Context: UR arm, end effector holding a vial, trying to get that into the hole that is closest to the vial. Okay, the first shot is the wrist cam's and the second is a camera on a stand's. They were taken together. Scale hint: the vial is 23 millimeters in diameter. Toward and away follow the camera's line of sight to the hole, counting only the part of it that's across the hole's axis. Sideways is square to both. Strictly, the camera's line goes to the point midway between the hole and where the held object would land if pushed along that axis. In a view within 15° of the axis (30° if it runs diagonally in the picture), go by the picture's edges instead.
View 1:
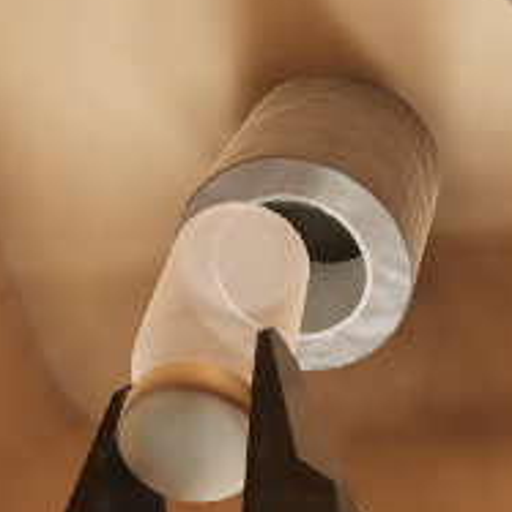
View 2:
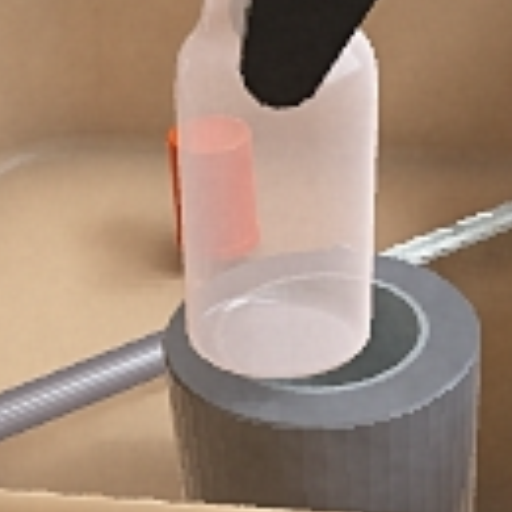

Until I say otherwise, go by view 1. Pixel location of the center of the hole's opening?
(290, 269)
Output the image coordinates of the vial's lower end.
(242, 259)
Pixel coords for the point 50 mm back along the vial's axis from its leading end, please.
(190, 439)
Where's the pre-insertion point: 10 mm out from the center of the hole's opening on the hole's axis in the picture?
(277, 298)
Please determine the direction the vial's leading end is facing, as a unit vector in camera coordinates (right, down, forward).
[0.10, -0.53, 0.84]
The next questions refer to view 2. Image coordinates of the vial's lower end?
(278, 339)
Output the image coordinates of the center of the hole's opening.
(320, 329)
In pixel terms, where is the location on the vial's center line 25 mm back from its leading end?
(276, 149)
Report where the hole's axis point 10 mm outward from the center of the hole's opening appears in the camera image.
(317, 263)
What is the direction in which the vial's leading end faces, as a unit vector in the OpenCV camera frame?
[0.00, 0.84, 0.54]
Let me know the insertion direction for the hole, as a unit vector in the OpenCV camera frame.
[0.05, 0.78, 0.63]
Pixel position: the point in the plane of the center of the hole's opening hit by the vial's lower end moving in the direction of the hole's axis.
(280, 357)
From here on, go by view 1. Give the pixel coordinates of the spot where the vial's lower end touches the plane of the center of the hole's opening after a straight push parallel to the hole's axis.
(246, 252)
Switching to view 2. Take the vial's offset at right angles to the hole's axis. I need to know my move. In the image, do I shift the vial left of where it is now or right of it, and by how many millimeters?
Right of it, 5.5 mm
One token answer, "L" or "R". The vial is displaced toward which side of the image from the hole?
L
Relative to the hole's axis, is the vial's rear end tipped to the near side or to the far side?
far side
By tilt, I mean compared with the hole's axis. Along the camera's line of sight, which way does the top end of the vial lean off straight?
Away from the camera
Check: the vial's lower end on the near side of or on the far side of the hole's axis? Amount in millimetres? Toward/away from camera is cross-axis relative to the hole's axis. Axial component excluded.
near side, 6.1 mm
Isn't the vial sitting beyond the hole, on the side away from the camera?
No
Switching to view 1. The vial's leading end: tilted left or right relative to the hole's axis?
left
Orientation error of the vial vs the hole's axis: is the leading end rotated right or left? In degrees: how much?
left, 6.5°
